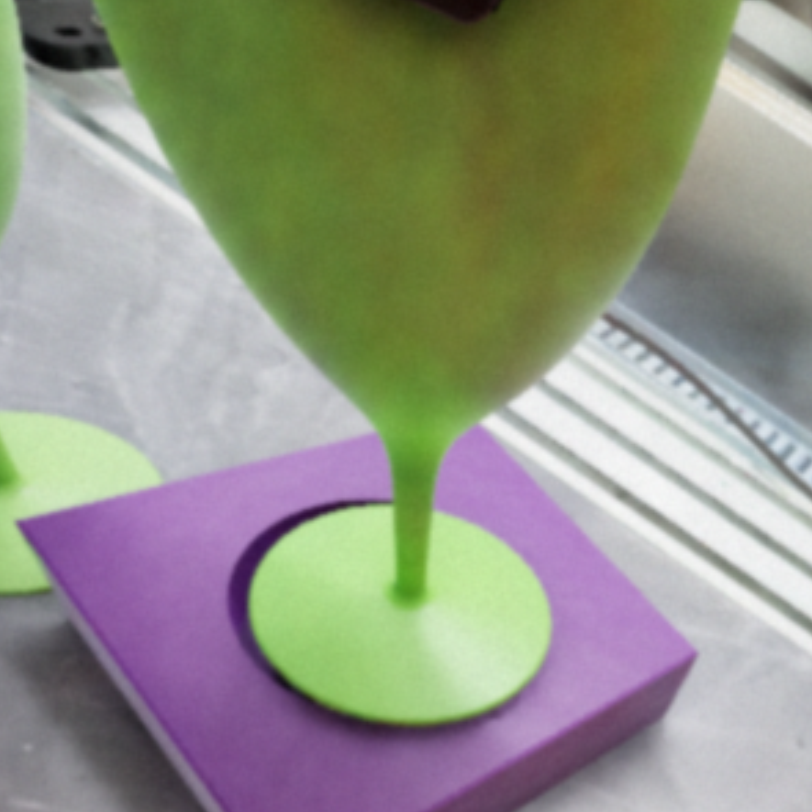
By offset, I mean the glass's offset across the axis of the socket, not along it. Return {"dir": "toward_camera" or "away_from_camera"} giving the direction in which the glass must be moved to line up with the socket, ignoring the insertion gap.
{"dir": "away_from_camera"}
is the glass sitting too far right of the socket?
yes
